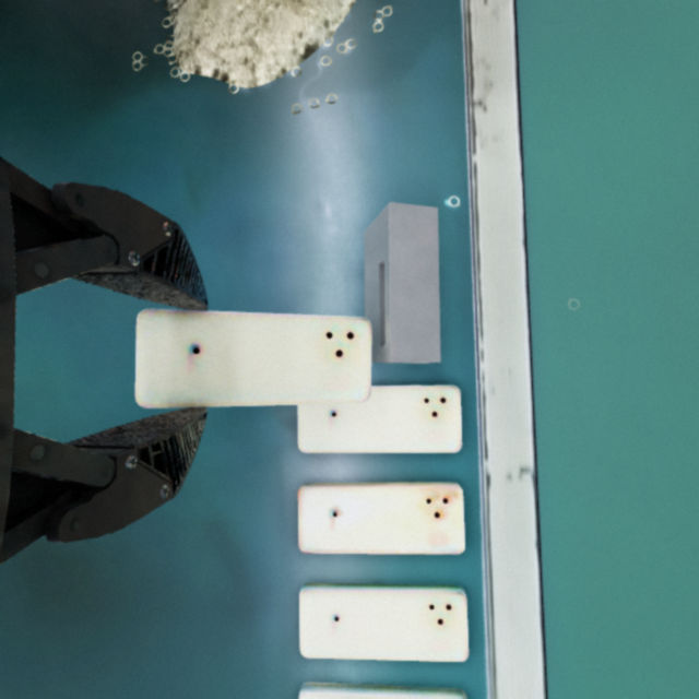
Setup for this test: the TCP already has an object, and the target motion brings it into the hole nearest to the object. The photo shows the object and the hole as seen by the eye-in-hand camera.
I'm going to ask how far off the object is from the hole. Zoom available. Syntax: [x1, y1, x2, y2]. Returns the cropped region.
[50, 230, 420, 600]
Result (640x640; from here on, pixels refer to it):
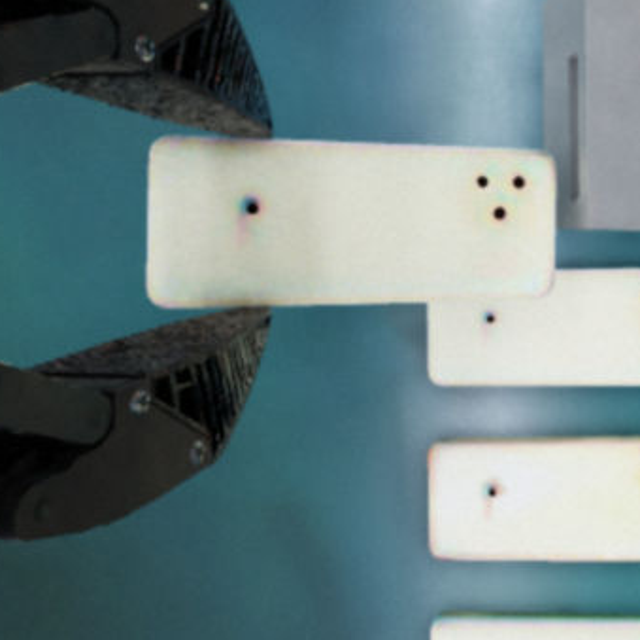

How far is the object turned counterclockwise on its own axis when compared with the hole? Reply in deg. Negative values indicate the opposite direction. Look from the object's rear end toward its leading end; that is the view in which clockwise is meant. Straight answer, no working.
-2

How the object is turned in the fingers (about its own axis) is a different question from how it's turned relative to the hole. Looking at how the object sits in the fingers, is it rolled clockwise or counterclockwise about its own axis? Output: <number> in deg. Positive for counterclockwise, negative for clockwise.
-1

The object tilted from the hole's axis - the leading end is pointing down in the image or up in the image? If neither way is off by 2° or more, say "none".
none

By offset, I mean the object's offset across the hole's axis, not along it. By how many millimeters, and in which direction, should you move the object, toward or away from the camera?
2.8 mm away from the camera

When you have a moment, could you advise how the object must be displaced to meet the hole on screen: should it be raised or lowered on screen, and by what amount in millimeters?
Raised, 33.3 mm

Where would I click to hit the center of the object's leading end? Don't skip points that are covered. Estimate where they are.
(553, 224)

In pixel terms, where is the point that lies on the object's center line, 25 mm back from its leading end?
(480, 224)

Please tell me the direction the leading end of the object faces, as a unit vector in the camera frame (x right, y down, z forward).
[0.97, 0.02, 0.26]

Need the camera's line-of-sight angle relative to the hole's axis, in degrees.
70

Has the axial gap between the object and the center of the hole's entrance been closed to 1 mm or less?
no

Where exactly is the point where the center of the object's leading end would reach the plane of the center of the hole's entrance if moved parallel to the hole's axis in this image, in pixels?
(574, 224)

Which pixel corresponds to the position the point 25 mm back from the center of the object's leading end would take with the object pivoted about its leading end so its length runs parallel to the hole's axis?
(480, 224)
